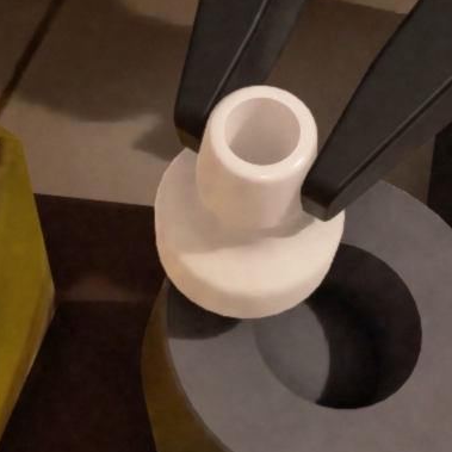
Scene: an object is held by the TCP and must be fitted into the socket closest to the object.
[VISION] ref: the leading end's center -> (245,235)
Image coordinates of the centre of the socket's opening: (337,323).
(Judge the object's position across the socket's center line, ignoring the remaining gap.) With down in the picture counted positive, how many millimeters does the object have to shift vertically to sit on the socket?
8.4 mm
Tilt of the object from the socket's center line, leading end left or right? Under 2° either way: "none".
Right
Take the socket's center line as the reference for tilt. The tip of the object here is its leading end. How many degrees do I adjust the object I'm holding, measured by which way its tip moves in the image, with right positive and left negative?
-10°
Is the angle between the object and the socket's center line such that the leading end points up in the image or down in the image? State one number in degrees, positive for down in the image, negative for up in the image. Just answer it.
-1
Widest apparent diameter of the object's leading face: 179 px
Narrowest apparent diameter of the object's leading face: 163 px
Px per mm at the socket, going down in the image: 6.4
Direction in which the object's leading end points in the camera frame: [0.02, 0.30, 0.95]
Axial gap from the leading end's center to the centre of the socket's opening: 10.2 mm
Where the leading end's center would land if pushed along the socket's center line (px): (229,264)
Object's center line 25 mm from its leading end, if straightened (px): (296,143)
